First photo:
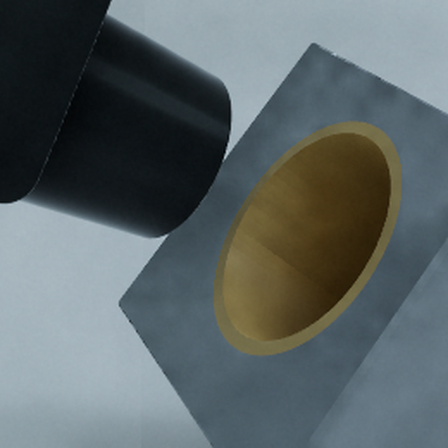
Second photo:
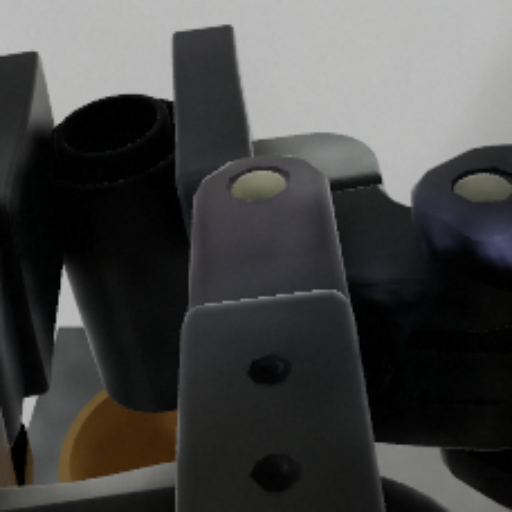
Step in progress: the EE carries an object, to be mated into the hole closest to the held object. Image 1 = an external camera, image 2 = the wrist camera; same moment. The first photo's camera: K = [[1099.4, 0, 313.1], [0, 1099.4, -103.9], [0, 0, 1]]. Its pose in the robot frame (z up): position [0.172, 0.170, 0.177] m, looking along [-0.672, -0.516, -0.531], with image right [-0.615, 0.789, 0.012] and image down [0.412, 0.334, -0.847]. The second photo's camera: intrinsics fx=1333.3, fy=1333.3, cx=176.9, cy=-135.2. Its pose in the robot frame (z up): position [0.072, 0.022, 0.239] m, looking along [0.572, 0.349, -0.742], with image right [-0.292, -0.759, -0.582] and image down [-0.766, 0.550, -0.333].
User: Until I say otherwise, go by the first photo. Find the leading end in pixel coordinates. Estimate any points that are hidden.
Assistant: (180, 155)

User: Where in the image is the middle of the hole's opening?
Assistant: (303, 231)

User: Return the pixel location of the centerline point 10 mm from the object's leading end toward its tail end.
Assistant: (95, 119)

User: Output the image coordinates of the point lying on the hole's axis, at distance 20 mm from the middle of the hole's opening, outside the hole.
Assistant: (160, 125)

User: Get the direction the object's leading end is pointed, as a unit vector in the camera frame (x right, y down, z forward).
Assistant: [0.74, 0.45, 0.50]

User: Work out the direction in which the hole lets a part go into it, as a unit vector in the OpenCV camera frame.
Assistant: [0.66, 0.62, 0.43]

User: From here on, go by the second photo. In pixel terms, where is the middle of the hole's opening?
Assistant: (153, 450)

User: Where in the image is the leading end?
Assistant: (168, 366)

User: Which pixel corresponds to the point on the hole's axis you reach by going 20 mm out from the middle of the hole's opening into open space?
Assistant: (121, 340)

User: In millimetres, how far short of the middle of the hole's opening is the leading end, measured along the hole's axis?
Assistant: 14.1 mm

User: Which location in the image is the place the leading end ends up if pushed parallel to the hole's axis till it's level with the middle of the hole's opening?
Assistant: (189, 441)

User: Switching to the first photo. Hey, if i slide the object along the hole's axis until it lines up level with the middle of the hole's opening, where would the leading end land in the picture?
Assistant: (276, 225)

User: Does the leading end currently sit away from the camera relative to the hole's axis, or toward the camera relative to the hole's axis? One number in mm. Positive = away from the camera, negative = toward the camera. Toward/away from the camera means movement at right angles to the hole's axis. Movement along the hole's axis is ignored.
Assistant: 4.5

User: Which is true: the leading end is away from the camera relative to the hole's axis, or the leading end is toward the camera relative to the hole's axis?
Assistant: Away

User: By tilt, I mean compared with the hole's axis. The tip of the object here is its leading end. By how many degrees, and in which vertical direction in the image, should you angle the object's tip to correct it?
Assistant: 11° down

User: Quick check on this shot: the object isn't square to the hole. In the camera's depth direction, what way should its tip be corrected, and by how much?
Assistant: Toward the camera, 2°

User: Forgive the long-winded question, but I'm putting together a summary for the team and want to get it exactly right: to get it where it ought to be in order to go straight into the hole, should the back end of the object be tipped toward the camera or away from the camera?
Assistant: Away

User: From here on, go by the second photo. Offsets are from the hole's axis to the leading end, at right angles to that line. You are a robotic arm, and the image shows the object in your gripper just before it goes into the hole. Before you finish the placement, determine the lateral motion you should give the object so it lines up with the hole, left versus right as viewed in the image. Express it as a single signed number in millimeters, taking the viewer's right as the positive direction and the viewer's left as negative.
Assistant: -4.6 mm

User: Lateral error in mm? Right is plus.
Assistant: 4.6 mm
